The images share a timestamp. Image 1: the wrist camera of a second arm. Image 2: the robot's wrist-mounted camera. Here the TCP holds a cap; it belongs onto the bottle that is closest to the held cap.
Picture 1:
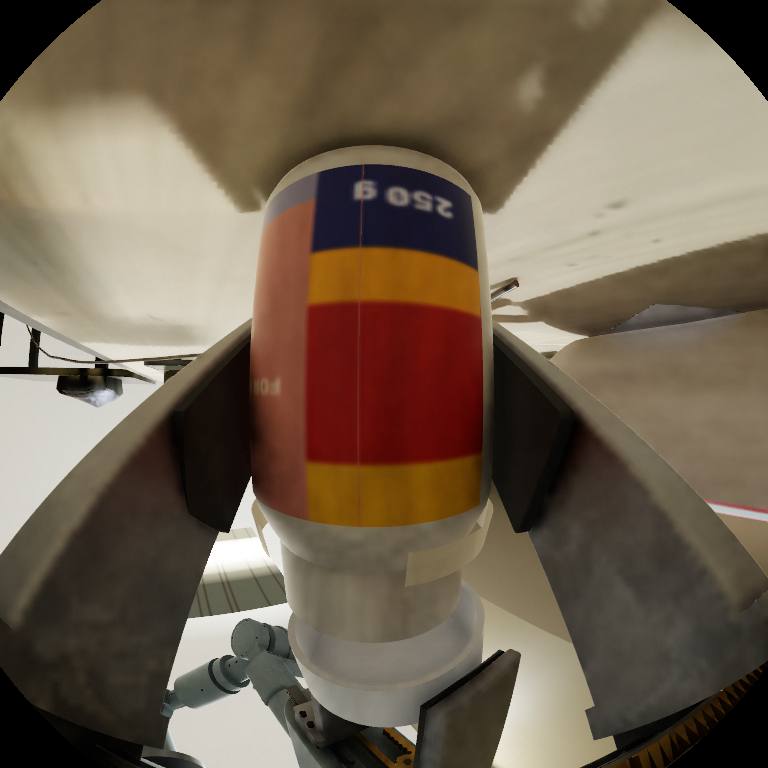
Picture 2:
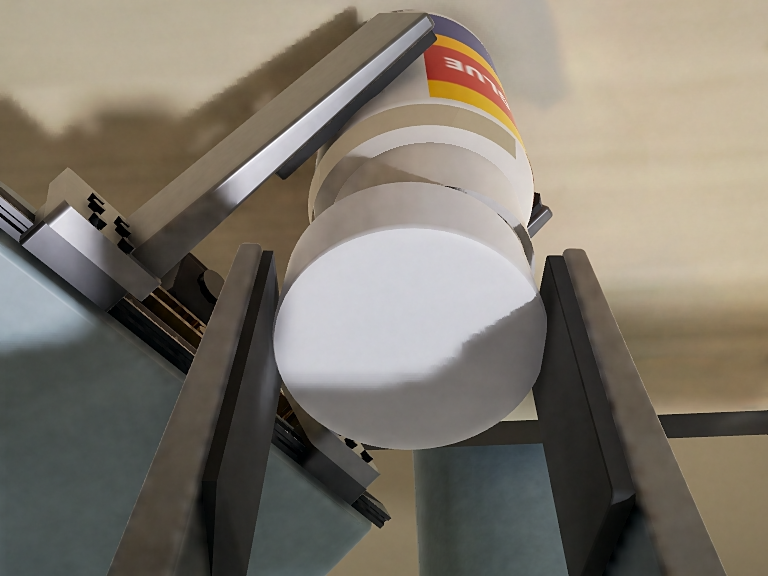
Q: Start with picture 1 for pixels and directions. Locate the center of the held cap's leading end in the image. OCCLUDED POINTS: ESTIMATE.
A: (384, 615)

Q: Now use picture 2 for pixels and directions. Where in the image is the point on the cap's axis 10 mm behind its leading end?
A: (408, 322)

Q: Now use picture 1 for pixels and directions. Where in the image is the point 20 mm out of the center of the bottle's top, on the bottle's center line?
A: (374, 639)

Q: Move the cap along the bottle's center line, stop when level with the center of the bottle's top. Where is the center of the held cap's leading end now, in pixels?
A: (384, 596)

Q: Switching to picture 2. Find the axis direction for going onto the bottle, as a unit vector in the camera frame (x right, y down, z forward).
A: [0.00, -0.63, 0.77]

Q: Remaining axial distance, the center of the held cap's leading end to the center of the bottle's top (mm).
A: 7 mm

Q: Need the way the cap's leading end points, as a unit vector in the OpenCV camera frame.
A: [0.00, -0.52, 0.86]

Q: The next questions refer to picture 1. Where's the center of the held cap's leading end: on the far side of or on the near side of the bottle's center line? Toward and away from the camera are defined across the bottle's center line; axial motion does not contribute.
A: near side

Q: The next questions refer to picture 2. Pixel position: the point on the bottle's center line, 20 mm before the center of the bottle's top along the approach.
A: (434, 339)

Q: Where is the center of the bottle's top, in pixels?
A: (429, 277)

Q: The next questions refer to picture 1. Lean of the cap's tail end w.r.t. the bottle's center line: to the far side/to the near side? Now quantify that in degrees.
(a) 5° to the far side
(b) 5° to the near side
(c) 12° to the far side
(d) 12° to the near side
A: a

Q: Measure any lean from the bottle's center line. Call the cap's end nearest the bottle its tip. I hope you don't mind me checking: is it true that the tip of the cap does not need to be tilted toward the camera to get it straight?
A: Yes

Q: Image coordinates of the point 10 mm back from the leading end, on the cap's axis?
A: (388, 638)

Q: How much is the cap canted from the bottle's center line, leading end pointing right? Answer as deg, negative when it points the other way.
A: -7

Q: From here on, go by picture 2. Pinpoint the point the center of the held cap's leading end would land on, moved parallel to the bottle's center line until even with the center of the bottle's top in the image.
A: (406, 277)

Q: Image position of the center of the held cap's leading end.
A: (407, 296)

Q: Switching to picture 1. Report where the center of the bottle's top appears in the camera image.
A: (373, 587)

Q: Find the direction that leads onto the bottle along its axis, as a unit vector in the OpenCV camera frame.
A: [0.00, -1.00, 0.04]

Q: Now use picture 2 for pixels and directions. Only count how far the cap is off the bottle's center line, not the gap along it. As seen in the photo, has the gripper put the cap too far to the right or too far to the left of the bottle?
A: It has put it too far to the left.
